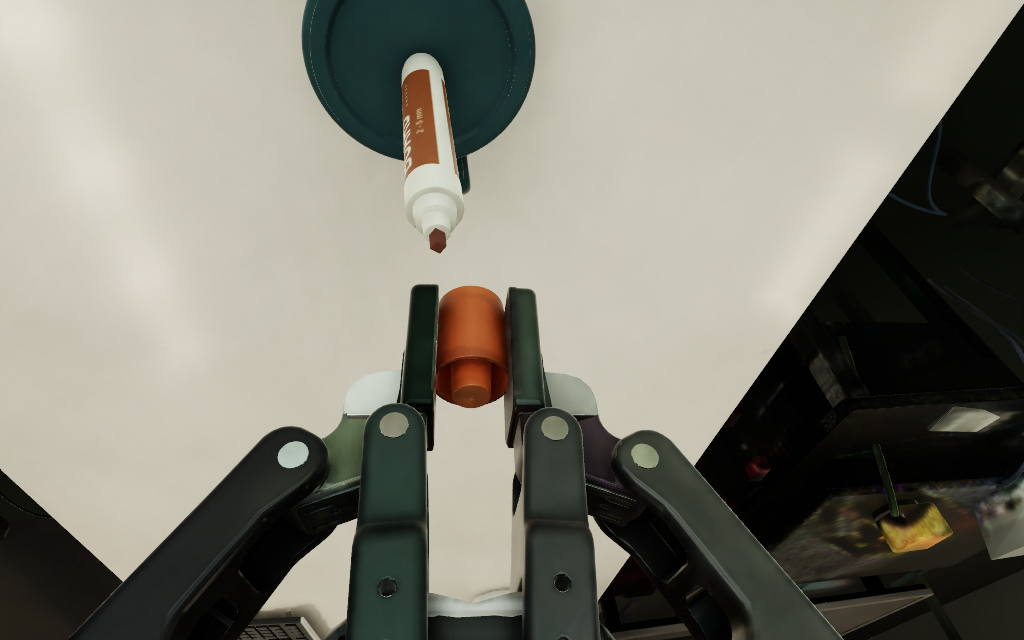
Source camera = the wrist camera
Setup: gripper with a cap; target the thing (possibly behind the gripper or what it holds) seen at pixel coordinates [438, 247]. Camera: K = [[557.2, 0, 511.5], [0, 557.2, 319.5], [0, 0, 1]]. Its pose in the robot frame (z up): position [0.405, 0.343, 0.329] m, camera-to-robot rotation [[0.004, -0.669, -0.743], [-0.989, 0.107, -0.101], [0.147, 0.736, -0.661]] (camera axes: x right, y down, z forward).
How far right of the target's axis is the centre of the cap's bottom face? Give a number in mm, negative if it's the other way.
7

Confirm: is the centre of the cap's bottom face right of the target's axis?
Yes

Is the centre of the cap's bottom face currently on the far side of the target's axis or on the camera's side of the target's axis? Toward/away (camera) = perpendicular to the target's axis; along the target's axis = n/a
Far side

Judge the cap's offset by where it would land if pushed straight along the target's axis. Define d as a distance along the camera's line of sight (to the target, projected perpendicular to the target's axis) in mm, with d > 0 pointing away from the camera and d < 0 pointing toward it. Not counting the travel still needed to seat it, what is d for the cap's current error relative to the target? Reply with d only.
9

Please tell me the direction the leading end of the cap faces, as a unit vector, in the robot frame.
[-0.06, -0.09, -0.99]

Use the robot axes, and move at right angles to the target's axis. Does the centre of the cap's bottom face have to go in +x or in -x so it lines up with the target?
+x

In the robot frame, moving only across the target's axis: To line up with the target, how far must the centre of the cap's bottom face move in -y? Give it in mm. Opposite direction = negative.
-7

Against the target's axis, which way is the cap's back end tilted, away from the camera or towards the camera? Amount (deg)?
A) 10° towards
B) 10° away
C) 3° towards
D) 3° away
C

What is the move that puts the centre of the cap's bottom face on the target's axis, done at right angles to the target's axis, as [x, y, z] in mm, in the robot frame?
[9.1, 7.0, 0.0]

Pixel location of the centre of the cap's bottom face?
(470, 309)

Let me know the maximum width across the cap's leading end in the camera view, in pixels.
66 px

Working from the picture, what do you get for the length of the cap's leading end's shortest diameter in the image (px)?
48 px

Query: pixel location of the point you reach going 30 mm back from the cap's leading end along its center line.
(471, 396)

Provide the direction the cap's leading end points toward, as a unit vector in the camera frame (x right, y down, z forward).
[-0.06, -0.70, 0.71]

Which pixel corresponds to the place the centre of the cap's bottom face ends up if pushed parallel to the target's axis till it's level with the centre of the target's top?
(465, 269)

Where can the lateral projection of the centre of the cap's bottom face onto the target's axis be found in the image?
(442, 288)
